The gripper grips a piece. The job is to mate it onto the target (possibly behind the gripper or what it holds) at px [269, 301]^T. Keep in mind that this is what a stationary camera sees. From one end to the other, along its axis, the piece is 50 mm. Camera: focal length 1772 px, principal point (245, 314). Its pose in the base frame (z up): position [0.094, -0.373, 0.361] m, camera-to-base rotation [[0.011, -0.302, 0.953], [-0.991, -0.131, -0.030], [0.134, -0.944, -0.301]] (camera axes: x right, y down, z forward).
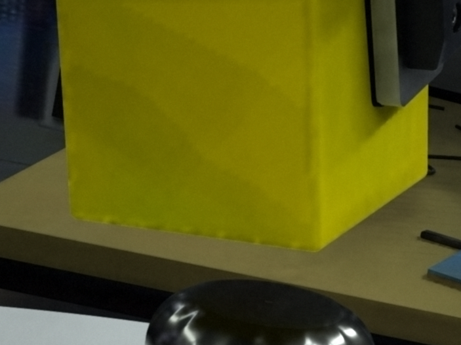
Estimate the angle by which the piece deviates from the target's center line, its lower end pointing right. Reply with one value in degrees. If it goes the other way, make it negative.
+9
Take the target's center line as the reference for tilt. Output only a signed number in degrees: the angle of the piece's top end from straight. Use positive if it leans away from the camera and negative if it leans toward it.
-4
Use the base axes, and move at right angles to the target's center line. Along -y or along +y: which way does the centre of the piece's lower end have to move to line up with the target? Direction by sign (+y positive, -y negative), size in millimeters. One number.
-5
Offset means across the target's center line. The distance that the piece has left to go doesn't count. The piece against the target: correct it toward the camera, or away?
toward the camera
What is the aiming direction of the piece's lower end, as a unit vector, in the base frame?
[0.06, -0.16, -0.99]
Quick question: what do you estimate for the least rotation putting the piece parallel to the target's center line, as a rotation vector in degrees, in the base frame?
[9, 3, 0]
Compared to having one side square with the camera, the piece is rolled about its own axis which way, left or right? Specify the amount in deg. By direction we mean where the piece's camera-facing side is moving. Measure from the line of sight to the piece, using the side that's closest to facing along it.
Left, 28 deg
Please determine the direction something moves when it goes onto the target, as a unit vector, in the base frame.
[0.00, 0.00, -1.00]
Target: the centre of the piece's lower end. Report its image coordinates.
(253, 198)
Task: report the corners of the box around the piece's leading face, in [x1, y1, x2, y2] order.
[67, 151, 429, 255]
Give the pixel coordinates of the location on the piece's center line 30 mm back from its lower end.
(249, 36)
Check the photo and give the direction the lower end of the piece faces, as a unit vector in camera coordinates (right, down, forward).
[0.03, 0.93, 0.36]
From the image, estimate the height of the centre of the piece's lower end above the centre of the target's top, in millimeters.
17 mm
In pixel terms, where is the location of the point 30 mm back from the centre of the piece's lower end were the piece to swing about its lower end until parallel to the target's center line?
(276, 36)
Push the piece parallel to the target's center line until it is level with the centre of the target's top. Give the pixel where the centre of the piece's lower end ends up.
(241, 286)
